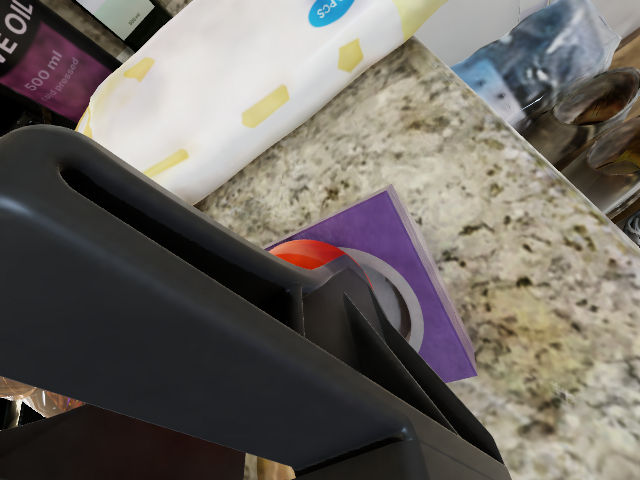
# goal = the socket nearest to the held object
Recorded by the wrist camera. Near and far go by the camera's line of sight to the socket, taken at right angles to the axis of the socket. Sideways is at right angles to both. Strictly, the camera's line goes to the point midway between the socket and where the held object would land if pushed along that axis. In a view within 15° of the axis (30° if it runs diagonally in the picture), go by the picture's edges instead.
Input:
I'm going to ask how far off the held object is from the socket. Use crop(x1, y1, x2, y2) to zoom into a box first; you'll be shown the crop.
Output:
crop(130, 180, 420, 470)
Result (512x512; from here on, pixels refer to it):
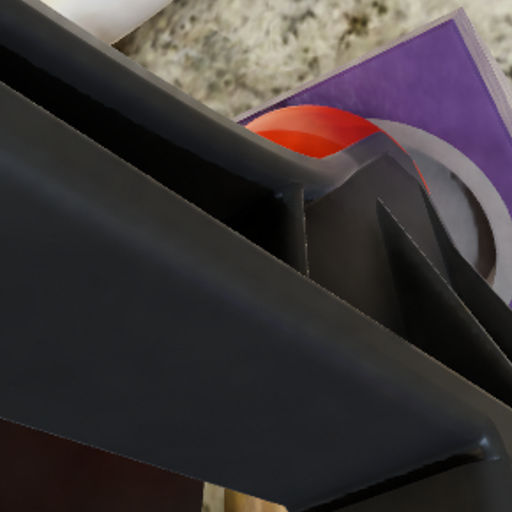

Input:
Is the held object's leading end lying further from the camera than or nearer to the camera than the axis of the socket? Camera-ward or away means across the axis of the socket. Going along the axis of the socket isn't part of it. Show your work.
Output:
Leading end at (317, 218), socket at (376, 248)
Gap along the axis ≈ 4.9 mm
Pushed straight in, it lands at (324, 210)
Its miss has a component of 5.3 px nearer to the camera
Scale that way ≈ 3.43 px/mm
Offset = 5.3 / 3.43 = 1.5 mm
Answer: Nearer

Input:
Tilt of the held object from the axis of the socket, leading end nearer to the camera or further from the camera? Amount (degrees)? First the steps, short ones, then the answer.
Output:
If it were straight, the held object would be seen about 33° from end-on
It's seen about 29° from end-on
Its rear end leans 33 - 29 = 4° nearer to the camera, so its leading end points further from the camera
Answer: Further, 4°

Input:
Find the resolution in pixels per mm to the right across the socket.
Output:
4.1

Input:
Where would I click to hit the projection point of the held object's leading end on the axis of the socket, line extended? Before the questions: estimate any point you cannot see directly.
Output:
(371, 258)
